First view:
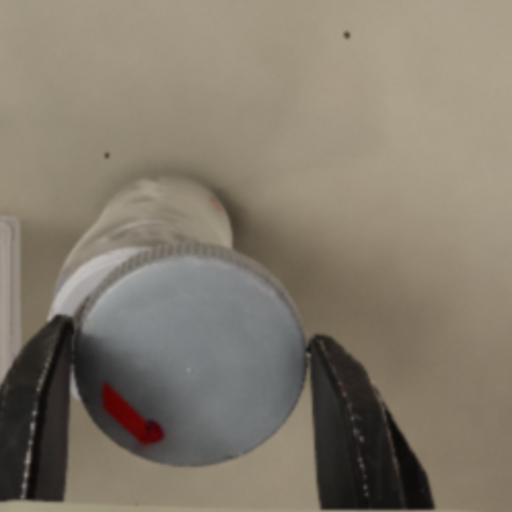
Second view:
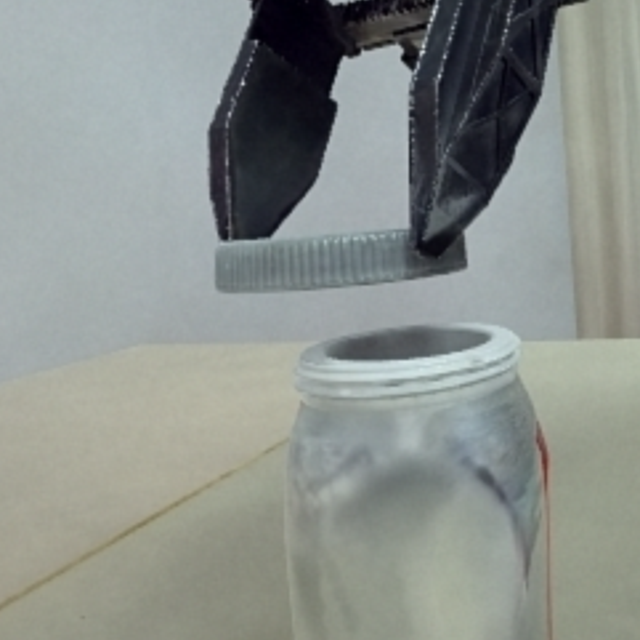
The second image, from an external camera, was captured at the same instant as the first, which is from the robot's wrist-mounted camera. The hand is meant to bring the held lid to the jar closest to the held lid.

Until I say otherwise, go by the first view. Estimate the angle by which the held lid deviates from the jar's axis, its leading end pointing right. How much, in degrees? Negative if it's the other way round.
-1.2
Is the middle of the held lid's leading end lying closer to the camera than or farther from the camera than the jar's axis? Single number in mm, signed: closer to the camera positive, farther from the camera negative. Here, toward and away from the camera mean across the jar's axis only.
5
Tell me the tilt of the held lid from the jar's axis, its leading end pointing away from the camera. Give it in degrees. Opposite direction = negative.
-0.7
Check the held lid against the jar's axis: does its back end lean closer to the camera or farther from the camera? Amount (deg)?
farther, 0.7°
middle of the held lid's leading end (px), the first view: (190, 352)
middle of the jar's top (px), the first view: (138, 344)
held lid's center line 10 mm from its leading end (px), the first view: (189, 371)
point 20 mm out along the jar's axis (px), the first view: (129, 378)
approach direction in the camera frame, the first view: [-0.05, -0.43, 0.90]
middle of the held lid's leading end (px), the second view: (347, 278)
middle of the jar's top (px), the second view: (410, 341)
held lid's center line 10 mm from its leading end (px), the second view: (344, 230)
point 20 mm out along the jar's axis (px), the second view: (404, 243)
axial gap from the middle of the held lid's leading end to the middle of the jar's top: 13 mm
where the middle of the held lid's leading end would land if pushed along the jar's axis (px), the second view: (350, 342)
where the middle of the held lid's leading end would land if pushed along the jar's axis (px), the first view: (191, 331)
